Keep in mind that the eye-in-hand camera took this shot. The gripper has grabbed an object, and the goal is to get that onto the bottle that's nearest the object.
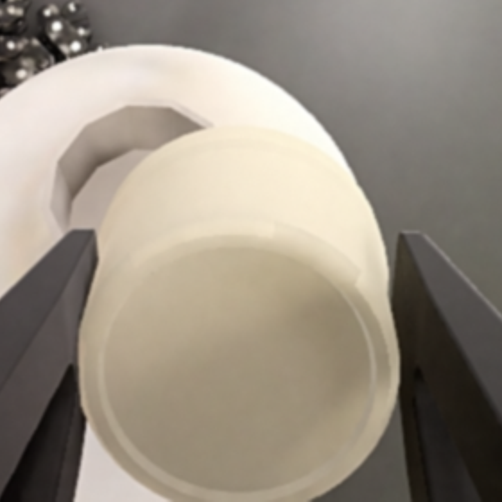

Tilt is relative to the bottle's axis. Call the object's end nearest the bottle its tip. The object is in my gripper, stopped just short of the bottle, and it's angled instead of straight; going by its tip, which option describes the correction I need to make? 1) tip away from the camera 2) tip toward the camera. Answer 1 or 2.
2

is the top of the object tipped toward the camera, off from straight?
yes

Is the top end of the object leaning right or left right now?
Left

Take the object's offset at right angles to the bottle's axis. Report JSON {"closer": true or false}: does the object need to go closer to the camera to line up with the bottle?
{"closer": false}

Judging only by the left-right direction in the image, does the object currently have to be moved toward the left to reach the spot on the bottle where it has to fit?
Yes

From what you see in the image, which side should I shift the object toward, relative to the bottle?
The left

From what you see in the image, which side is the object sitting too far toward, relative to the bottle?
The right
